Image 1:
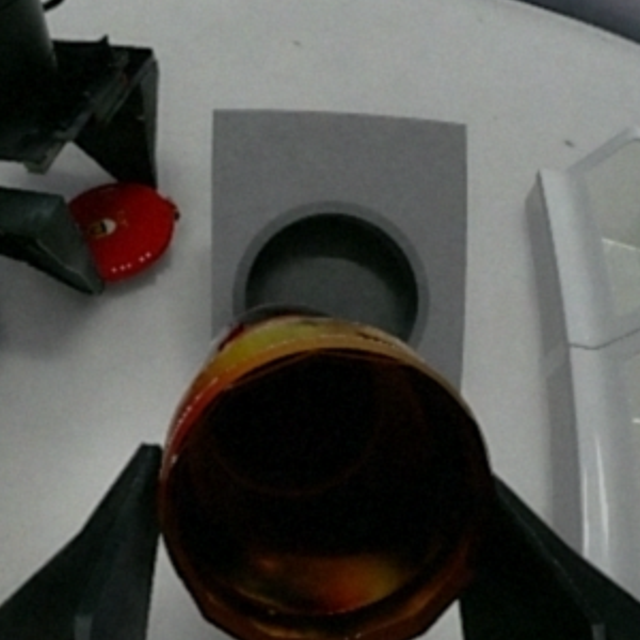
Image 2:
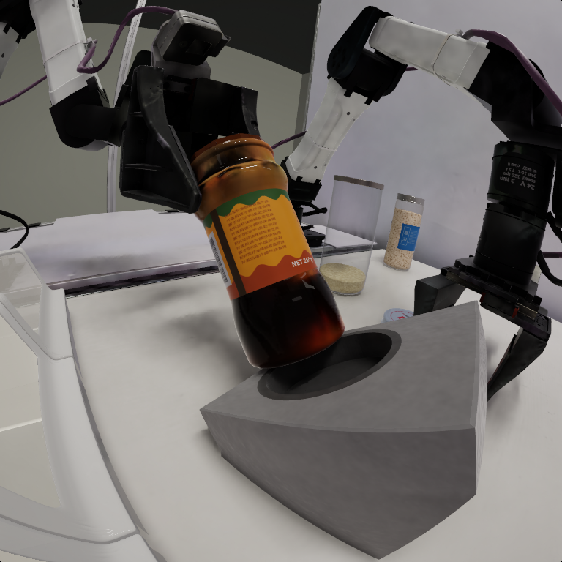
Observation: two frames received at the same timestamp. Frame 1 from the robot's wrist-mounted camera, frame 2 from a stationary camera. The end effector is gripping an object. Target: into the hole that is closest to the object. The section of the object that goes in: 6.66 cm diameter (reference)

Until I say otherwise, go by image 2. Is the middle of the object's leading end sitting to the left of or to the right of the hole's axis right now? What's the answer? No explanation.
Left
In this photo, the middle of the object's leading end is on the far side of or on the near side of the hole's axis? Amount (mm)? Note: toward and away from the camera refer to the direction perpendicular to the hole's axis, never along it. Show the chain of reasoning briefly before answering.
Leading end at (298, 348), hole at (327, 359)
Gap along the axis ≈ 1.8 mm
Pushed straight in, it lands at (299, 351)
Its miss has a component of 17.7 px to the far side
Scale that way ≈ 0.49 px/mm
Offset = 17.7 / 0.49 = 36.1 mm
=> 36.1 mm to the far side
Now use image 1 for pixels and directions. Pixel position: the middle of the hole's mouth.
(333, 300)
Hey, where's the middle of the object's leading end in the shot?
(284, 386)
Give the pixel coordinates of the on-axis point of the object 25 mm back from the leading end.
(289, 398)
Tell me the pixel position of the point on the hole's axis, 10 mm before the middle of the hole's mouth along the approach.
(337, 300)
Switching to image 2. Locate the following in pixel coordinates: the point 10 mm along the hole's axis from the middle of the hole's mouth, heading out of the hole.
(321, 342)
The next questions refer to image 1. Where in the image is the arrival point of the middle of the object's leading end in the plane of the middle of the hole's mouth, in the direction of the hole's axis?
(284, 385)
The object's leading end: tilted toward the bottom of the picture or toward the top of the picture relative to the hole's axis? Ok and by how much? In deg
1° up
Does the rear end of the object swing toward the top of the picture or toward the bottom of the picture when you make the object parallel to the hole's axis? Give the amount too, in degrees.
1° up
